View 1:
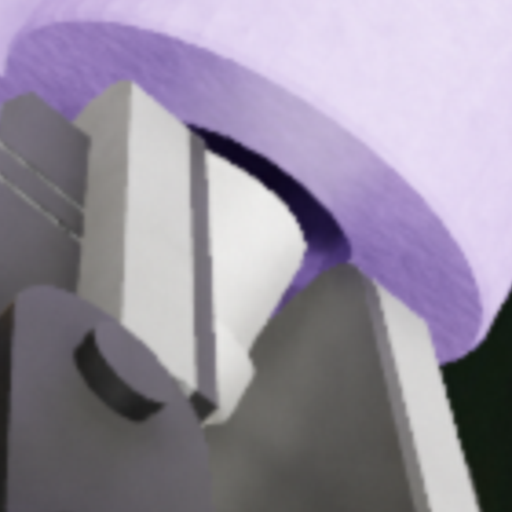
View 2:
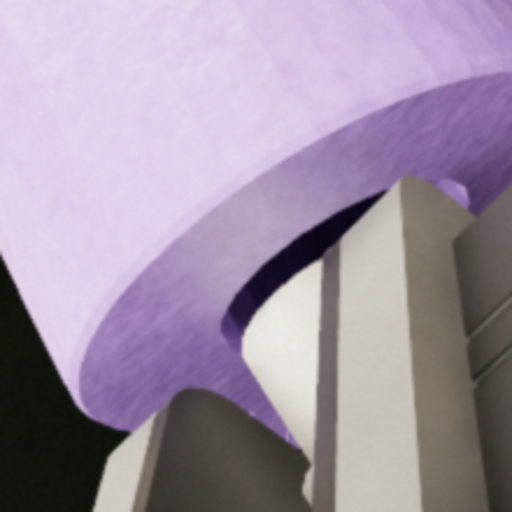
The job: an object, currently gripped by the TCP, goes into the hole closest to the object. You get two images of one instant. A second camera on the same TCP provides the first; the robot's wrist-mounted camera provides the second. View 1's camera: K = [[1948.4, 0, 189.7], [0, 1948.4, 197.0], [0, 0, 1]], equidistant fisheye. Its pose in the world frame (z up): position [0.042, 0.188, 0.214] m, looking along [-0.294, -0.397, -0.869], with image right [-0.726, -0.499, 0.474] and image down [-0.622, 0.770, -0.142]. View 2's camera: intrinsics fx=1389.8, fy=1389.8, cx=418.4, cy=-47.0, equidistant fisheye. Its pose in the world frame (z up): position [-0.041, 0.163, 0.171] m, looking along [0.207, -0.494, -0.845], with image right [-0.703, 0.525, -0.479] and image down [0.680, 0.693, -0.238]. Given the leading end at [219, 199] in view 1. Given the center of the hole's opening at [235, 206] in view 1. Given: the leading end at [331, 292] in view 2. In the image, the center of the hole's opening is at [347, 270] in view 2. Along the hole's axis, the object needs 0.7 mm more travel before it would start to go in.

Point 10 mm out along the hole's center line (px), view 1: [168, 312]
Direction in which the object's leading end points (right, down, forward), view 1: [0.50, -0.78, 0.37]
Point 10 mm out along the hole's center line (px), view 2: [423, 387]
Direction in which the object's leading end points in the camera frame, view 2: [-0.55, -0.68, 0.48]
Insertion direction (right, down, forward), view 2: [-0.53, -0.69, 0.49]
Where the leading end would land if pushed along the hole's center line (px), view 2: [326, 284]
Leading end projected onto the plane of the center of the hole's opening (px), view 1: [224, 192]
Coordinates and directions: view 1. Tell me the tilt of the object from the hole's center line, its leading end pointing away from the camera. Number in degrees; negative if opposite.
-2
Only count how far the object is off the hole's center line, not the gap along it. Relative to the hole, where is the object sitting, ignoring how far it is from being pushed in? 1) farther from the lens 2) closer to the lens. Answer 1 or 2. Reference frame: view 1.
2
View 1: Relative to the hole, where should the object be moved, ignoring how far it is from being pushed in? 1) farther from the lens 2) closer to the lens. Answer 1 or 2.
1
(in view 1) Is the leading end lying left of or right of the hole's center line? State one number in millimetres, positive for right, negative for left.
-1.3
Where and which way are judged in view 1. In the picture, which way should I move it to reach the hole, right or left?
right
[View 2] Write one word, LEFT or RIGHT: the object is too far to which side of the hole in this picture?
LEFT
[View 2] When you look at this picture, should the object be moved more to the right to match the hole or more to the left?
right
